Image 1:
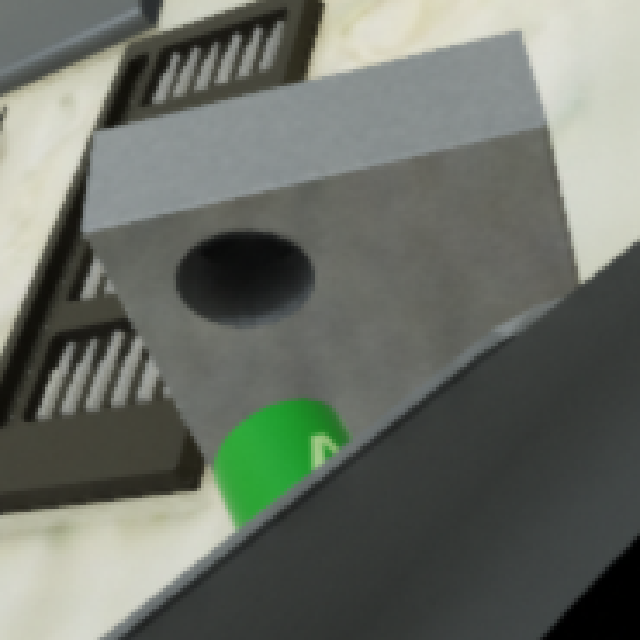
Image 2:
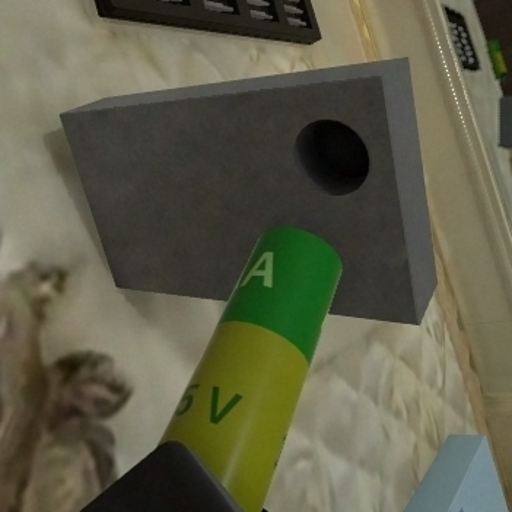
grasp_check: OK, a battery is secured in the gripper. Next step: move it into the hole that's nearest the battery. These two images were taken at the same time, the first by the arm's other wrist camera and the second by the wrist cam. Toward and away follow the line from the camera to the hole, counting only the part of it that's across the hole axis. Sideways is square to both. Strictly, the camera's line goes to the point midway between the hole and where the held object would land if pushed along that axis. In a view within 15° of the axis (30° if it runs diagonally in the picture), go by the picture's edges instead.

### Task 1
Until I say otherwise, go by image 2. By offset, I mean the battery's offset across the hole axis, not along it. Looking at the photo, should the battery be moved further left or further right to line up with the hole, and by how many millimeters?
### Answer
Further left, 8.1 mm
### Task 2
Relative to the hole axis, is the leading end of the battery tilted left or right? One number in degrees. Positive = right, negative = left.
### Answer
-16
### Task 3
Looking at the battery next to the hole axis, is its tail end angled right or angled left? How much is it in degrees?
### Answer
right, 16°
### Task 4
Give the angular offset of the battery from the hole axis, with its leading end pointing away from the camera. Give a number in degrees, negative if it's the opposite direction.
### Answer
-12
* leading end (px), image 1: [275, 444]
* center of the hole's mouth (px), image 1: [245, 280]
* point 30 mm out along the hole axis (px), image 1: [246, 492]
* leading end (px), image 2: [301, 250]
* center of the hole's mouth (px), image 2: [330, 158]
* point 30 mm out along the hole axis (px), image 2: [259, 221]
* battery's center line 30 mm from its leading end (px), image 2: [225, 436]
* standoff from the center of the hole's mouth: 29.8 mm
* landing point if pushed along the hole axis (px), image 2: [363, 180]
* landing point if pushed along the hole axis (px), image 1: [270, 234]
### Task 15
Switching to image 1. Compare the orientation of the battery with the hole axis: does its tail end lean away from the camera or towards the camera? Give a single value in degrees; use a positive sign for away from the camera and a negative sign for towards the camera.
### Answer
-7
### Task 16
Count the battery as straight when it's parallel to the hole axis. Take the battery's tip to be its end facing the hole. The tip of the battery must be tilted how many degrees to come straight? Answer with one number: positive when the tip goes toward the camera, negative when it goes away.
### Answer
+7°
